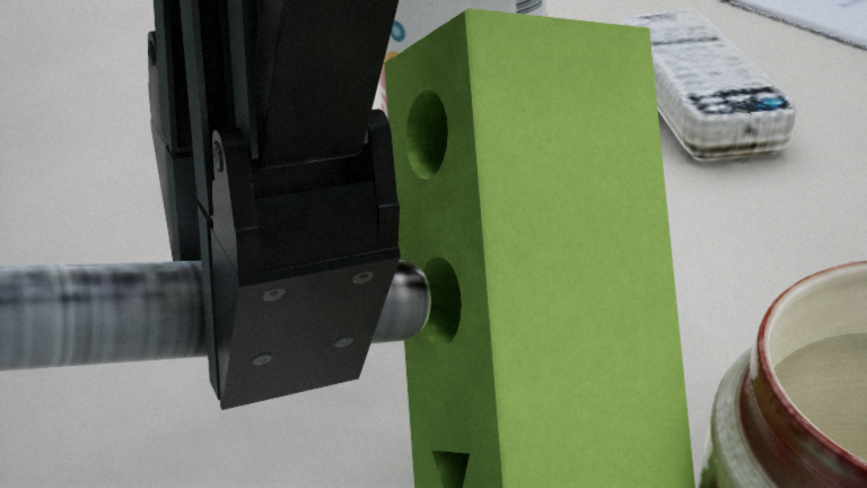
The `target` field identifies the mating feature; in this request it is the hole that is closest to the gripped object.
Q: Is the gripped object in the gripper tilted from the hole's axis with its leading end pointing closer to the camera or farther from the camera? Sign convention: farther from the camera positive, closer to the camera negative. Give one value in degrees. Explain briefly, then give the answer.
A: Leading end at (415, 298)
50 mm back along its center line: (170, 310)
If it were straight, that would be at (170, 309)
The difference has a component of 0.6 px closer to the camera
At about 1.41 px/mm, that's 0.6 / 1.41 = 0.4 mm
Its back end leans asin(0.4 / 50) = 0° that way
=> 0
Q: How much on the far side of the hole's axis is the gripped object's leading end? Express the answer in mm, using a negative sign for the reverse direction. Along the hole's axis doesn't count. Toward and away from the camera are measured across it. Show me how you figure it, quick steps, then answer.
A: Leading end at (415, 298), hole at (438, 301)
Gap along the axis ≈ 7.1 mm
Pushed straight in, it lands at (445, 297)
Its miss has a component of 7.0 px closer to the camera
Scale that way ≈ 2.32 px/mm
Offset = 7.0 / 2.32 = 3.0 mm
=> -3.0
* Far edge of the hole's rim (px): (417, 302)
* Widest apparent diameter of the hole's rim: 90 px
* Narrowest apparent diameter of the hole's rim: 43 px
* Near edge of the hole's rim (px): (461, 300)
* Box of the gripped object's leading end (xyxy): [398, 262, 432, 335]
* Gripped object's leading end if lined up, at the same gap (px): (408, 303)
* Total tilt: 1 degree
